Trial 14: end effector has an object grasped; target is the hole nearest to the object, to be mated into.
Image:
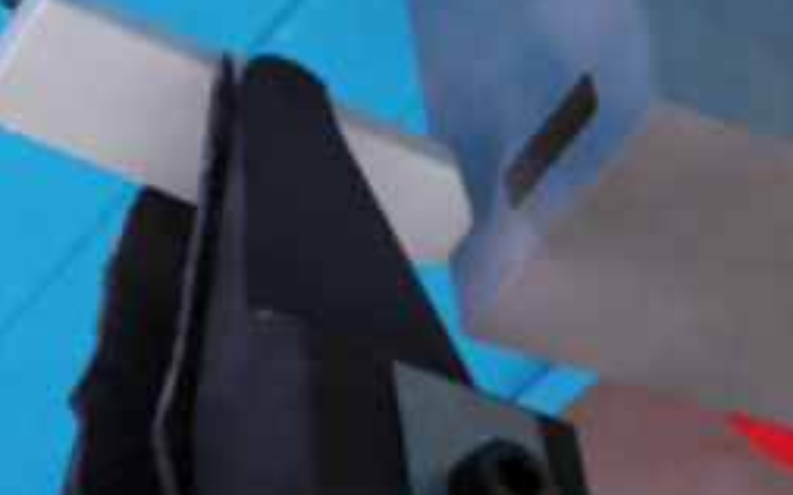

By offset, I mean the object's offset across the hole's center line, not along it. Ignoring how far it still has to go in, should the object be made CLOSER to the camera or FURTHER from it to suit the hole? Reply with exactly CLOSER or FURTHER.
CLOSER
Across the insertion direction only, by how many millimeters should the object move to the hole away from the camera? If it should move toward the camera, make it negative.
-7.0 mm
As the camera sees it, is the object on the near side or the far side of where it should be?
the far side
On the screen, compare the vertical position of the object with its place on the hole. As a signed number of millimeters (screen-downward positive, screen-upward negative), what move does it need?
-7.9 mm
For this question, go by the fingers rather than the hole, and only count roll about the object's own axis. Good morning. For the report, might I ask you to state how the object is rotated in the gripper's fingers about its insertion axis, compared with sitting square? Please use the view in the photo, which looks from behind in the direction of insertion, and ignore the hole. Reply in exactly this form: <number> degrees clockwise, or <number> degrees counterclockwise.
12 degrees counterclockwise
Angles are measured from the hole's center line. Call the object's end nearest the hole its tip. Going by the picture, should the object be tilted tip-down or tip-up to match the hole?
tip-up
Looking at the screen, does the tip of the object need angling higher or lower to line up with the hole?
Higher
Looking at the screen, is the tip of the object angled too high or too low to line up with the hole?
Too low
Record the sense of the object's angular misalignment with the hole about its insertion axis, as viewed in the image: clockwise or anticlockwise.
anticlockwise
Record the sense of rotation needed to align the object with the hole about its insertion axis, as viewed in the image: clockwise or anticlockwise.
clockwise
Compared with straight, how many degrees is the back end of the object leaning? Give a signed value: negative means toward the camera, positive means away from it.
-4°
